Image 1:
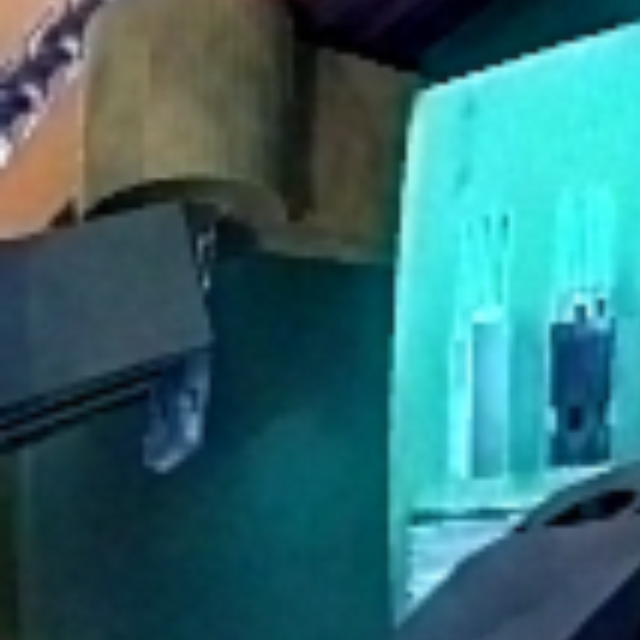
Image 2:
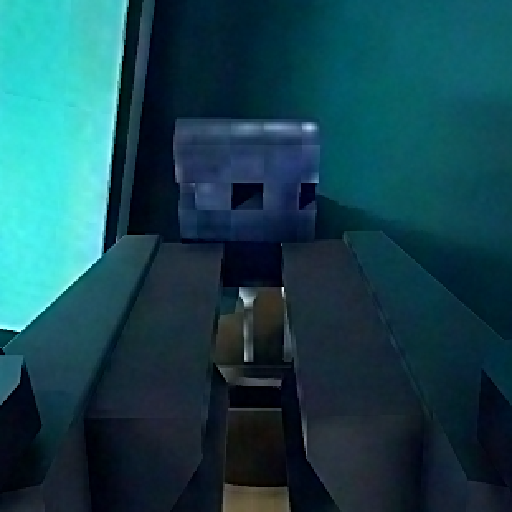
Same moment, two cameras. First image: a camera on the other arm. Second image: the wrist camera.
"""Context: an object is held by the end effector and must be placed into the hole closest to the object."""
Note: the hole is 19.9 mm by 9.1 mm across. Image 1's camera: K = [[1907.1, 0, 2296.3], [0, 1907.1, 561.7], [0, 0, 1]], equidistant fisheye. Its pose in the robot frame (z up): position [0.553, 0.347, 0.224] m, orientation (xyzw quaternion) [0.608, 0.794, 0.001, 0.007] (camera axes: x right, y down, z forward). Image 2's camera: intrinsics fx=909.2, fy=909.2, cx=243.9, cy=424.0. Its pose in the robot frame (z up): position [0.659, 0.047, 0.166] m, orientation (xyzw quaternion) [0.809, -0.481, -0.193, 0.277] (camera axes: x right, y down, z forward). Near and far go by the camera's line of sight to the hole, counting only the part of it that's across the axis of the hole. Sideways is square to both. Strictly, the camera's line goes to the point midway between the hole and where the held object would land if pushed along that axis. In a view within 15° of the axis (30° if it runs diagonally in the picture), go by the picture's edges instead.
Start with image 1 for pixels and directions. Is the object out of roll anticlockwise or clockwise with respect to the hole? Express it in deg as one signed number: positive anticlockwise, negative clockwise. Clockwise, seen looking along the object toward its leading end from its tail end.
2.5
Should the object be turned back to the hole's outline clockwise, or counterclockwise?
clockwise
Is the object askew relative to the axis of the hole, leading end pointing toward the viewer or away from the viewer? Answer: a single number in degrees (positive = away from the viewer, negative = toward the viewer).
3.7
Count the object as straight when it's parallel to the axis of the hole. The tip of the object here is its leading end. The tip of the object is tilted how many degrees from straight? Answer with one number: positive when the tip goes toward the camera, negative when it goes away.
-3.7°
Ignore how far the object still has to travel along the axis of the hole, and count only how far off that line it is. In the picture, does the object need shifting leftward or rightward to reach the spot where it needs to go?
It needs shifting leftward.
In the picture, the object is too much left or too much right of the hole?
Too much right
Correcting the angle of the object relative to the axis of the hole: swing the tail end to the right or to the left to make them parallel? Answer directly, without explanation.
Right
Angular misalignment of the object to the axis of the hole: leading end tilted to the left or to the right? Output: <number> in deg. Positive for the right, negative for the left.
11.7
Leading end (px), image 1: (203, 235)
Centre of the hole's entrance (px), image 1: (182, 224)
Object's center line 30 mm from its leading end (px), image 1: (176, 414)
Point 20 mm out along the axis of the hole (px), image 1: (184, 345)
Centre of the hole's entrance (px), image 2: (270, 387)
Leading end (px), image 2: (248, 360)
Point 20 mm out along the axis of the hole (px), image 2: (267, 260)
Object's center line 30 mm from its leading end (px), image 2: (247, 181)
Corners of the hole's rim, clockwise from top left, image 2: (202, 367), (341, 368), (343, 408), (196, 406)
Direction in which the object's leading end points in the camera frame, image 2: [0.01, 0.62, 0.78]
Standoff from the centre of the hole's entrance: 2.7 mm
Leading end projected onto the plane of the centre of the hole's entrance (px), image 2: (249, 375)
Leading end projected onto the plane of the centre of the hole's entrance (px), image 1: (203, 219)
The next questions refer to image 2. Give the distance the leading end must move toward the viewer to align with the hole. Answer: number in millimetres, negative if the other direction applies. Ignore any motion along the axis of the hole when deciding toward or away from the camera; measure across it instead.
3.0
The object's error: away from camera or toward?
Away from the camera.
